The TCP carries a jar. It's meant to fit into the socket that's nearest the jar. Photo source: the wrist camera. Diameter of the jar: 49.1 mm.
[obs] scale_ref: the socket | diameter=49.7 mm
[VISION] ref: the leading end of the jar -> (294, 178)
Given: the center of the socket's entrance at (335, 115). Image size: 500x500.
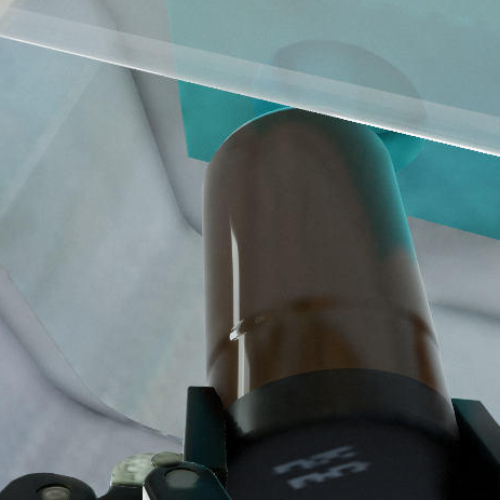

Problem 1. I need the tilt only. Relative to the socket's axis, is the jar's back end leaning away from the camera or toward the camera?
Toward
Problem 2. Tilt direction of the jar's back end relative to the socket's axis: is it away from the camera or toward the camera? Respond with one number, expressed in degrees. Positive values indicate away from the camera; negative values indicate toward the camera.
-17.7
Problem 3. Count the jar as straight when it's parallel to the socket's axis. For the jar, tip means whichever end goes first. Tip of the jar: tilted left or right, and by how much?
Left by 20.9°
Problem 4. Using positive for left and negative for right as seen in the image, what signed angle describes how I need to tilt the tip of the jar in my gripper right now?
-20.9°
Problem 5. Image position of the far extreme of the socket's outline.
(310, 168)
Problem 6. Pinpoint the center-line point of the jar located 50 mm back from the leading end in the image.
(313, 321)
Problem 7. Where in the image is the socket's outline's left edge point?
(253, 78)
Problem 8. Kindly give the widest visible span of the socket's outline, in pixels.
182 px
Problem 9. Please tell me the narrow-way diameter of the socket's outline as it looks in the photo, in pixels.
131 px
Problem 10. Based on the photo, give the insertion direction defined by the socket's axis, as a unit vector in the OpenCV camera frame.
[0.41, -0.83, 0.38]
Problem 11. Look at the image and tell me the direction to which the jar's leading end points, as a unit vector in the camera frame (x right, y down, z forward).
[0.01, -0.78, 0.62]
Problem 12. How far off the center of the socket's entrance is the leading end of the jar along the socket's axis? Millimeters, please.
24.8 mm
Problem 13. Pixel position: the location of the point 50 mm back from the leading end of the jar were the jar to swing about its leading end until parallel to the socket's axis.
(220, 332)
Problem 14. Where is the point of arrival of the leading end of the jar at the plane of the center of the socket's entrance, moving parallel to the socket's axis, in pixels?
(326, 111)
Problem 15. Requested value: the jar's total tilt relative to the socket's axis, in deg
27.2°
